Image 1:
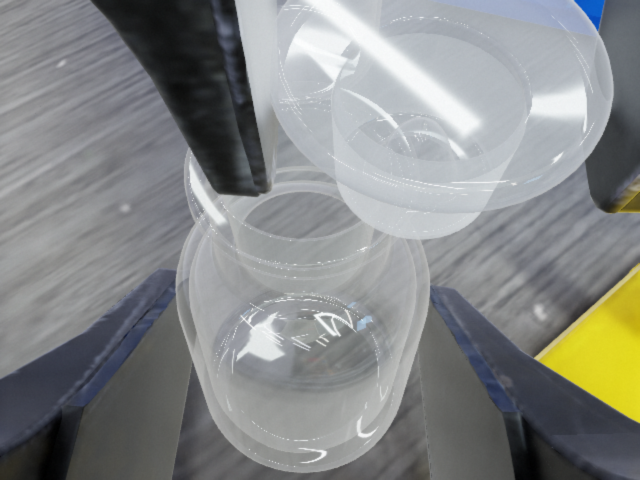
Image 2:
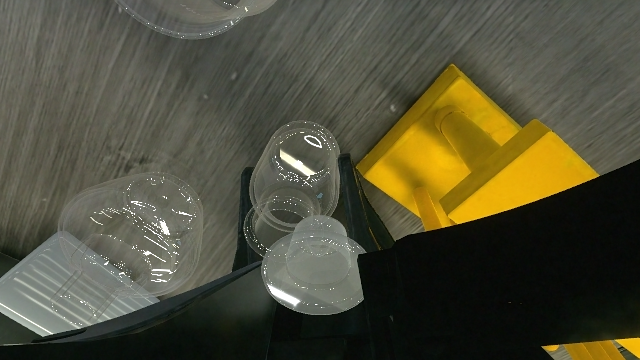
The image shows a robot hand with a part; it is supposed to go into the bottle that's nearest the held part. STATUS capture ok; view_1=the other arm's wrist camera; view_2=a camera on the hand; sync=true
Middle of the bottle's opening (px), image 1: x=301, y=165
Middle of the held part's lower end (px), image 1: x=413, y=172
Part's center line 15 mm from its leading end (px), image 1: x=430, y=97
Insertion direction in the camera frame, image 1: [-0.01, 0.53, 0.85]
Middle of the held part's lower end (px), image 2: x=320, y=236
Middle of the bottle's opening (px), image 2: x=283, y=234
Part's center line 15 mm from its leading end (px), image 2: x=318, y=263
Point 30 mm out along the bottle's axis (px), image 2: x=267, y=293
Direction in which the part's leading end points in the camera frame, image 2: [0.05, -0.50, 0.86]
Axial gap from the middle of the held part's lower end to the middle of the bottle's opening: 2 mm
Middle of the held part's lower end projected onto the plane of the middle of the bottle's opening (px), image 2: x=320, y=233
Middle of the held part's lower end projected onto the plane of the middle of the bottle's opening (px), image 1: x=411, y=180
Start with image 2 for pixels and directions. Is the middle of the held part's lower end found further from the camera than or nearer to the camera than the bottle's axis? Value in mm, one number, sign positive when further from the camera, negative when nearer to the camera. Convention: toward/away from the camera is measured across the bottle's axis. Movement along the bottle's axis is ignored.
-4
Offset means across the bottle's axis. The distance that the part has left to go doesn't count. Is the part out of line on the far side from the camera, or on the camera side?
On the camera side, 4 mm.
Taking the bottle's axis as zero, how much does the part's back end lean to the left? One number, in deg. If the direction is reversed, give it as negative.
-1
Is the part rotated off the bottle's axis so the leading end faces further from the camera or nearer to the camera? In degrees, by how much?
1° nearer
